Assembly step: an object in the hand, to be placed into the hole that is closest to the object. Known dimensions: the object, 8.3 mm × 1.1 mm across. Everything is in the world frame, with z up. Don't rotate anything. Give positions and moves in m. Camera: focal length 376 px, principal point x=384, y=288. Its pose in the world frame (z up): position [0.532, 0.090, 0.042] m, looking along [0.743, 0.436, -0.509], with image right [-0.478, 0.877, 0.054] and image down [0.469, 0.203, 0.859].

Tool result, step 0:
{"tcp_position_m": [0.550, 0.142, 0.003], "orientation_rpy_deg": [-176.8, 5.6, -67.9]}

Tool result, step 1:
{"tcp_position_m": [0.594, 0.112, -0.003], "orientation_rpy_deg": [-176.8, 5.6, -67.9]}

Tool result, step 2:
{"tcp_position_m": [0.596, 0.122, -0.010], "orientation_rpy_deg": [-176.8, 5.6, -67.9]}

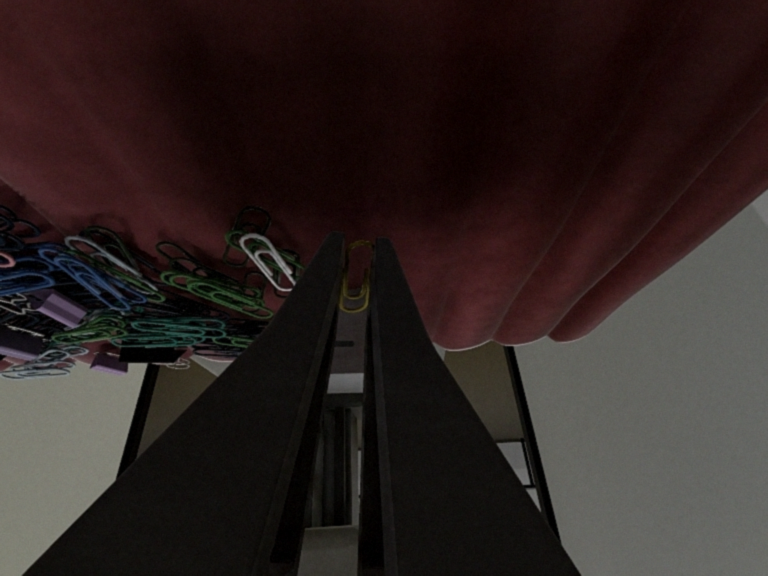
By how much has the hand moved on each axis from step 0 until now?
[0.046, -0.020, -0.013]
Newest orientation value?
[-176.8, 5.6, -67.9]
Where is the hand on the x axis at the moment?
0.596
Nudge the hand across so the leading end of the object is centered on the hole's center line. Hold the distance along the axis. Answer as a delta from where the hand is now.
[0.001, -0.003, 0.000]
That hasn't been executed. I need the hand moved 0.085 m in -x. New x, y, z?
[0.511, 0.122, -0.010]
